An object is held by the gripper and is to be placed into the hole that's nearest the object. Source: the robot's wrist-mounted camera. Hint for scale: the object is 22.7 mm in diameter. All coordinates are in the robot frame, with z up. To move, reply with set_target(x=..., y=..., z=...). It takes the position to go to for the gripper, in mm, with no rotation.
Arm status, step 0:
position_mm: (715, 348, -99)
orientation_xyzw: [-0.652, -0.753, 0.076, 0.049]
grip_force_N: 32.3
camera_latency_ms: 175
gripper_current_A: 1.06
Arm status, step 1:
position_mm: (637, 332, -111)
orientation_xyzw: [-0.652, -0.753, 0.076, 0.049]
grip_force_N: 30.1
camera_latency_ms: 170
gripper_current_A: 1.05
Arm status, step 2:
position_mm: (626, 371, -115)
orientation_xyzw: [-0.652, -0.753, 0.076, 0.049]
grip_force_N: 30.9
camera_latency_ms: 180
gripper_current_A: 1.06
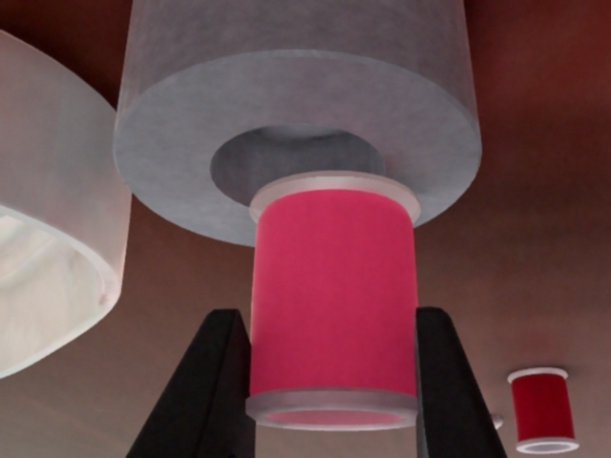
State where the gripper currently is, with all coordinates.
(626, 371, -115)
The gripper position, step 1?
(637, 332, -111)
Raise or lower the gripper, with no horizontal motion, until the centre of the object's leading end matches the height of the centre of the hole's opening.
set_target(x=626, y=371, z=-121)
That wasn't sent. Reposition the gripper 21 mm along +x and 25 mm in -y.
set_target(x=647, y=346, z=-115)
